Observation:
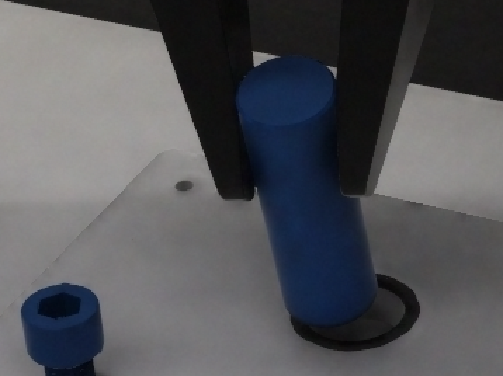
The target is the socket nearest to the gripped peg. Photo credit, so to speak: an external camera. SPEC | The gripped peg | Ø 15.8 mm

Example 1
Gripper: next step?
Swing the gripped peg's top 5° right and 14° away from the camera, pivoting on its lower end. Shift the gripped peg 3.7 mm right and 1.1 mm away from the camera. Then guide it straight in.

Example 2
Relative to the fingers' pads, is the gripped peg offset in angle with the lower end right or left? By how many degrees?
0°

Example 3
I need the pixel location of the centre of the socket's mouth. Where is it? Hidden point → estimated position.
(354, 310)

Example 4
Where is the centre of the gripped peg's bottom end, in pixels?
(330, 292)

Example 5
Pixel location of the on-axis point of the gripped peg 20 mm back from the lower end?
(313, 214)

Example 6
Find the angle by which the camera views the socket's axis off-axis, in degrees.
54

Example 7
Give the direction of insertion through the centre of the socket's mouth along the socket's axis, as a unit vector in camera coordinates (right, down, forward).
[0.11, 0.84, 0.53]

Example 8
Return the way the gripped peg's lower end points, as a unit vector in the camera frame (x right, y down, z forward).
[0.19, 0.67, 0.72]

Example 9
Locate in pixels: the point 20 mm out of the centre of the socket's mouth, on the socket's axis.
(345, 211)

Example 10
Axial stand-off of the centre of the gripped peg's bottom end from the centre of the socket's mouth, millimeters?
4.9 mm

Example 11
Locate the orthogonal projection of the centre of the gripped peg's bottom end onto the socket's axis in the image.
(352, 287)

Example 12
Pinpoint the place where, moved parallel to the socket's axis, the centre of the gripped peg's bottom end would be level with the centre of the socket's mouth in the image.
(332, 316)

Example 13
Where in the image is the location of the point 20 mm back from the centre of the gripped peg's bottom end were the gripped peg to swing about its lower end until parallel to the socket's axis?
(321, 193)
